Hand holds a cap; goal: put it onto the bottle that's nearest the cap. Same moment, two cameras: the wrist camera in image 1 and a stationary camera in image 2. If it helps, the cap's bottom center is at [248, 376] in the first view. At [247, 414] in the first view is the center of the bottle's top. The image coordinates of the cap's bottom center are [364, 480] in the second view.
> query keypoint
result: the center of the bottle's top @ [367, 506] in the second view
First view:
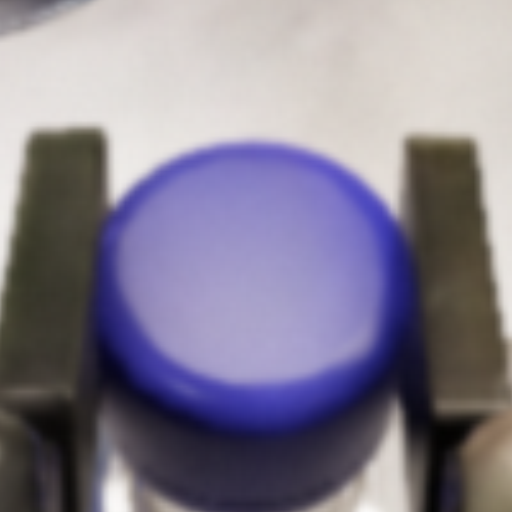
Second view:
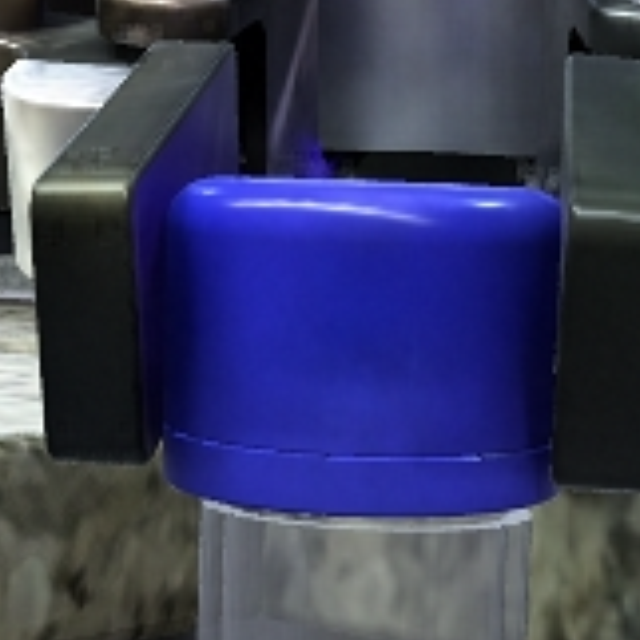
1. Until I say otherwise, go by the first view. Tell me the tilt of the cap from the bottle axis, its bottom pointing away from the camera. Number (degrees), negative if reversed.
-3
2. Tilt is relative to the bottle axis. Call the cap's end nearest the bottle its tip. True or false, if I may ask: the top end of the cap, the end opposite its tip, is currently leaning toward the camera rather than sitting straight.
False
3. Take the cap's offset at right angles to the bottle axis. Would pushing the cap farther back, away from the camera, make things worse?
Yes
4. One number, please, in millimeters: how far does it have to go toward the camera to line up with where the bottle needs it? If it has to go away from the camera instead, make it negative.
+3.0 mm
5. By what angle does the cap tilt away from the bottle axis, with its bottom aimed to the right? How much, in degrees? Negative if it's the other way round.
0
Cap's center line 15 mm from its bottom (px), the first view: [251, 303]
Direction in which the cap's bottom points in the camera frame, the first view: [-0.06, 0.65, 0.76]
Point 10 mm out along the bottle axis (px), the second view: [373, 376]
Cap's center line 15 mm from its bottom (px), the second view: [370, 280]
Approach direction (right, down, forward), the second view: [-0.05, 1.00, 0.07]
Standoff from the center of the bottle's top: 2.3 mm
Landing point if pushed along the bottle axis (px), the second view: [362, 511]
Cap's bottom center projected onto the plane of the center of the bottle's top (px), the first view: [248, 386]
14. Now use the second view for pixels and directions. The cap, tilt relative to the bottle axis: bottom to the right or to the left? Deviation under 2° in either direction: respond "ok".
ok
